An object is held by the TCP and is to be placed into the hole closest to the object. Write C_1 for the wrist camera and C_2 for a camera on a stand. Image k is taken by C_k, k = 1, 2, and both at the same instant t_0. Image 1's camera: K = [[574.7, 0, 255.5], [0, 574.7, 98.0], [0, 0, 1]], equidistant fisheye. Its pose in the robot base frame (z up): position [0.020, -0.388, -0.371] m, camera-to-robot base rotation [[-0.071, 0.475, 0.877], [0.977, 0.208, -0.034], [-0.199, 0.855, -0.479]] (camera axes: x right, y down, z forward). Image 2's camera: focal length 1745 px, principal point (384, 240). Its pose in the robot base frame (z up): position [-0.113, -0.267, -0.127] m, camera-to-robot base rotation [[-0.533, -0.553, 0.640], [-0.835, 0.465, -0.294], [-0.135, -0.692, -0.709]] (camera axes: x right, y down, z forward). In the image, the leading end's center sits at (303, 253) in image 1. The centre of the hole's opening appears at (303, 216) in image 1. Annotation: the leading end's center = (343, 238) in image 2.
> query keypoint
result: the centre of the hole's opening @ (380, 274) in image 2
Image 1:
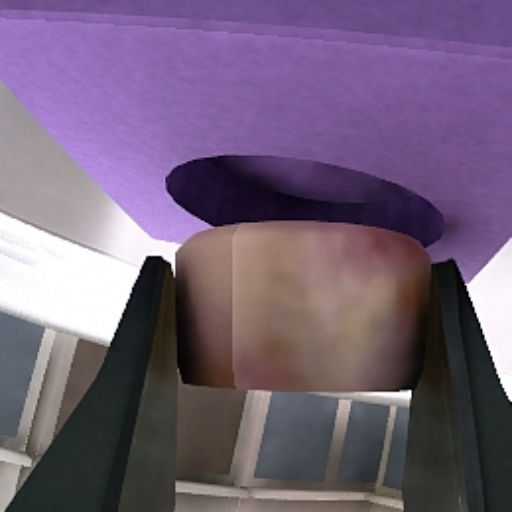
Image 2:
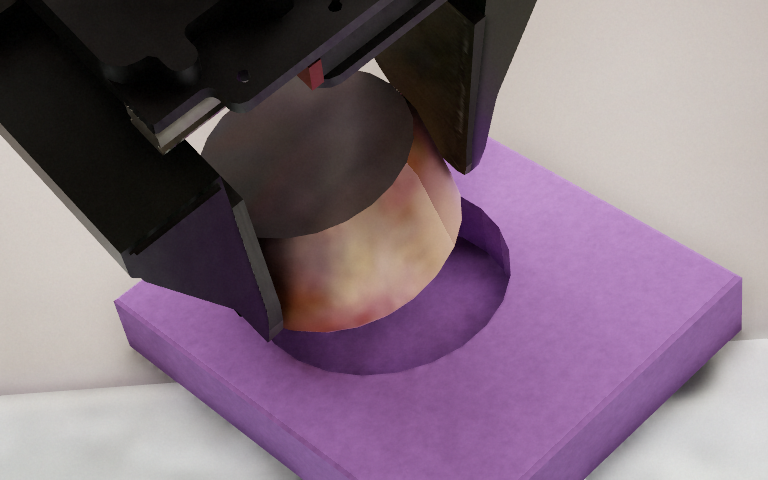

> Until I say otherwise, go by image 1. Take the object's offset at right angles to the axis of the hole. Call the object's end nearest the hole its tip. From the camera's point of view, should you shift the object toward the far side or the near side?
The near side
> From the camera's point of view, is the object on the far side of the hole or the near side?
The far side
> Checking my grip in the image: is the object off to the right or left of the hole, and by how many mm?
Right, 1.4 mm
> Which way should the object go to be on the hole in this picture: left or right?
left
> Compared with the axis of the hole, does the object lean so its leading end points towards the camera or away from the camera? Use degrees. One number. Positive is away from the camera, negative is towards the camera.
-1
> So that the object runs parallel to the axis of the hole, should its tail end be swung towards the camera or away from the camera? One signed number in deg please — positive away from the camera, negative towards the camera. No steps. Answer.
-1
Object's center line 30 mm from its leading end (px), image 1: (298, 390)
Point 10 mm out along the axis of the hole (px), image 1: (294, 263)
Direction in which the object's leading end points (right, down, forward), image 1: [0.05, -0.88, 0.47]
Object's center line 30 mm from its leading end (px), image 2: (304, 149)
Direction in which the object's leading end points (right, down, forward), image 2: [0.26, 0.62, 0.74]
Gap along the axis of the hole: 5.1 mm
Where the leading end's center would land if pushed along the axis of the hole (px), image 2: (346, 253)
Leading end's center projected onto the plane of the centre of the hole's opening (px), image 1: (307, 232)
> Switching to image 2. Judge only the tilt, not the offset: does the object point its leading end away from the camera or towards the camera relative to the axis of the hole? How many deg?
Away, 3°
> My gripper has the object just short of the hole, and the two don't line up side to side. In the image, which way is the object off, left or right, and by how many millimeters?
Left, 6.4 mm
